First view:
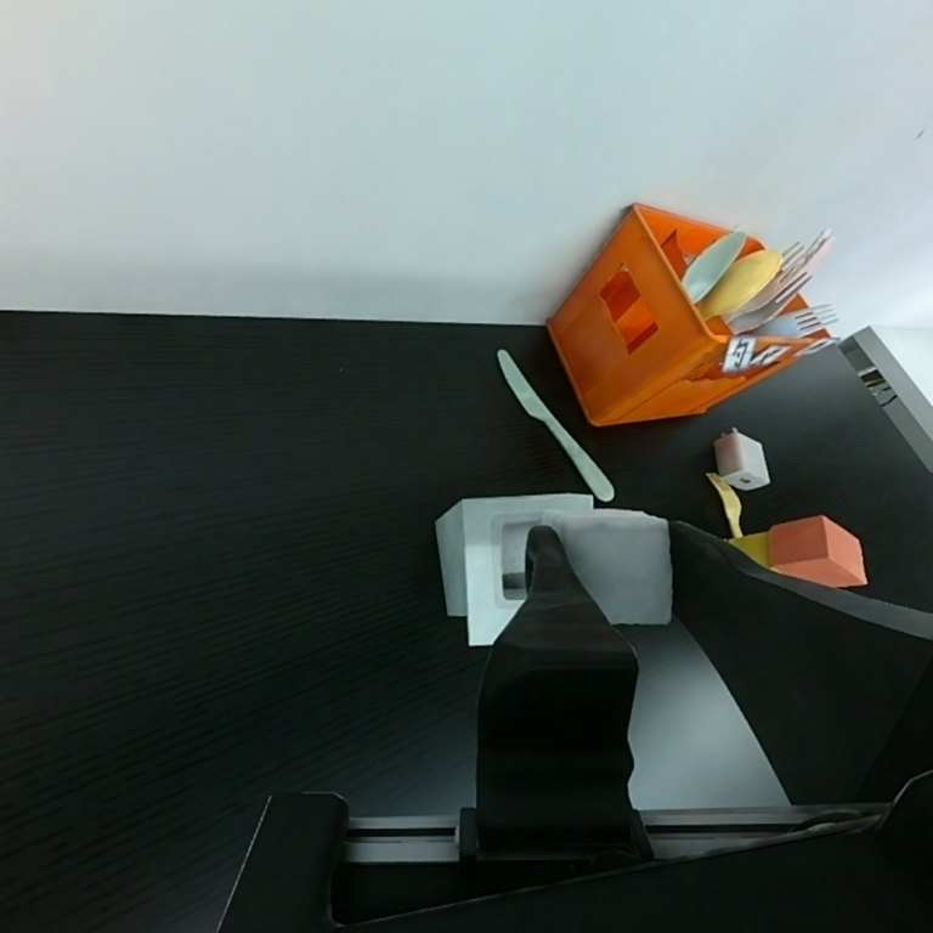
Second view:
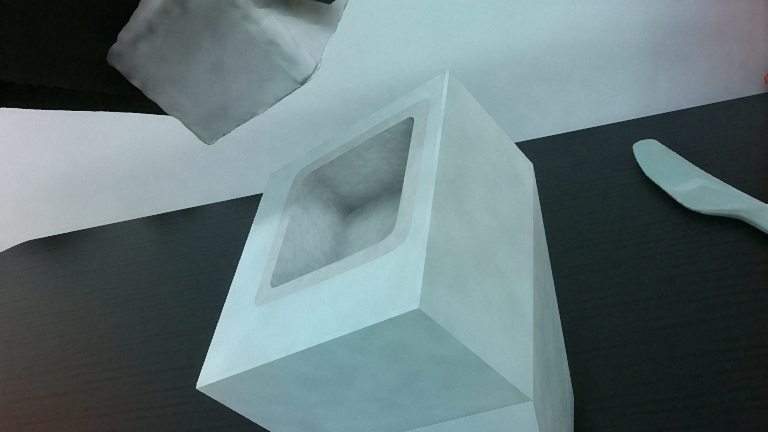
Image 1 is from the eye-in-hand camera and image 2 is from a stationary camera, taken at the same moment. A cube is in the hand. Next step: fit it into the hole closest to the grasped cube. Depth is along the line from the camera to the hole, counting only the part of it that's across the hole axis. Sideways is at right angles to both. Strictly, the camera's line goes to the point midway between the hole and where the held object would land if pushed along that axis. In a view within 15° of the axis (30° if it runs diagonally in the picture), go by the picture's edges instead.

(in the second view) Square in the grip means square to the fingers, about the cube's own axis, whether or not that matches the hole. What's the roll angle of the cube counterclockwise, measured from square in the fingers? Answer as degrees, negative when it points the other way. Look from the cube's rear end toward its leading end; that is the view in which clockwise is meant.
-1
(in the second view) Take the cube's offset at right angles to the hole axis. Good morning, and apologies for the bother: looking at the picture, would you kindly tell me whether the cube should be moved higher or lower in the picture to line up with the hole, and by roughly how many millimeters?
Lower, by 13.4 mm
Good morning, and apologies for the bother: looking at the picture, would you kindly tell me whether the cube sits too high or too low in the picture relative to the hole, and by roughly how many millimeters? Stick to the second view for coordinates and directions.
Too high, by 13.4 mm
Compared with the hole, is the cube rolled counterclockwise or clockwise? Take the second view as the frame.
Clockwise
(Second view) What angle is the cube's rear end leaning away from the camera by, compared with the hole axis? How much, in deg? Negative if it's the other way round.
+1
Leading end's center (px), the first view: (584, 552)
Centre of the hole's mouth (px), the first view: (540, 559)
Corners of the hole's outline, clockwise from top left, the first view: (498, 522), (577, 518), (582, 597), (503, 601)
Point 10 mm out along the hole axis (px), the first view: (545, 564)
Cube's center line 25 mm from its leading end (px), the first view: (612, 568)
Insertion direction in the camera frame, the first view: [-0.01, 0.06, 1.00]
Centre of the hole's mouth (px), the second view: (342, 201)
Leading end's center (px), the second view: (287, 65)
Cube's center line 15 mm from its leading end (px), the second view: (229, 11)
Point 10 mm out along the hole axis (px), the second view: (310, 174)
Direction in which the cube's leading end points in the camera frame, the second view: [0.65, 0.57, 0.49]
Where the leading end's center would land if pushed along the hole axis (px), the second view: (383, 156)
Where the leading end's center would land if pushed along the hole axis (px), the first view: (561, 540)
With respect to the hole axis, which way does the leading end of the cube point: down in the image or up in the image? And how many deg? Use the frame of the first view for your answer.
0 degrees
